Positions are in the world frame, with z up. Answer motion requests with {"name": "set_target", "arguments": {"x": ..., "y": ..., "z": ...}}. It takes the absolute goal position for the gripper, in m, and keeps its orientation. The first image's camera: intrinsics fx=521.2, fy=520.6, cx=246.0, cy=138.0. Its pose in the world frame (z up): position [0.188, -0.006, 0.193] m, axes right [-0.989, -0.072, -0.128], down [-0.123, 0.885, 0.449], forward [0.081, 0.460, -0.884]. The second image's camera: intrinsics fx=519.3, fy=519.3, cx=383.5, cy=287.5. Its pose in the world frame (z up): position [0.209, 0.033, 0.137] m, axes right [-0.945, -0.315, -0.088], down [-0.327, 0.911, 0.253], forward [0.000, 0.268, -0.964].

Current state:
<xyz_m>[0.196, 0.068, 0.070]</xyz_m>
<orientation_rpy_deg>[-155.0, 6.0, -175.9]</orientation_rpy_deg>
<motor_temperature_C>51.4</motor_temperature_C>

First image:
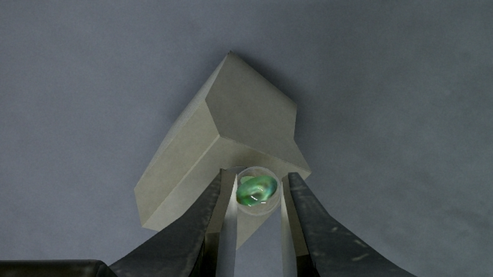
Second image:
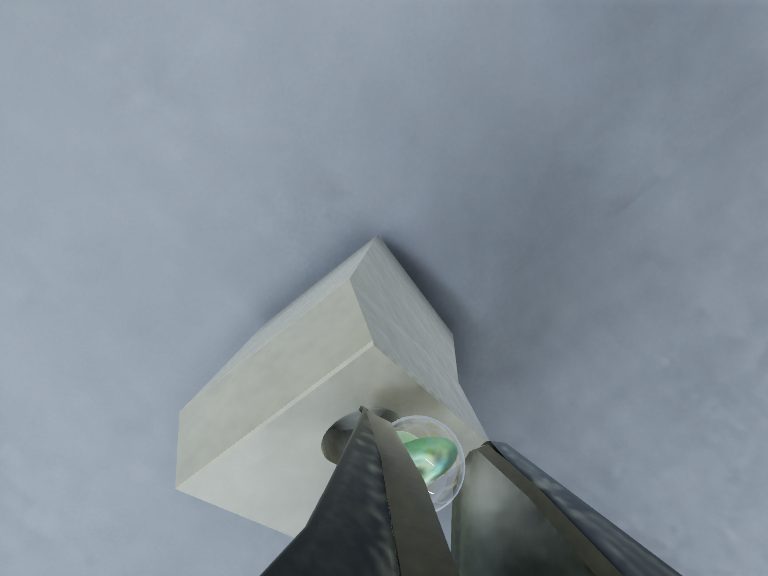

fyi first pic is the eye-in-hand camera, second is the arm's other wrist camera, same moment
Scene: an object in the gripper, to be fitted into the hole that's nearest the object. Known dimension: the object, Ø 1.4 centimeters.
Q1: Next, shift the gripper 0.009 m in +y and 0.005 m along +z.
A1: {"name": "set_target", "arguments": {"x": 0.196, "y": 0.077, "z": 0.075}}

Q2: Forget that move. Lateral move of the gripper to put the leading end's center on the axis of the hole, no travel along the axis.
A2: {"name": "set_target", "arguments": {"x": 0.199, "y": 0.076, "z": 0.069}}

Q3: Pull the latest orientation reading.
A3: [-155.0, 6.0, -175.9]
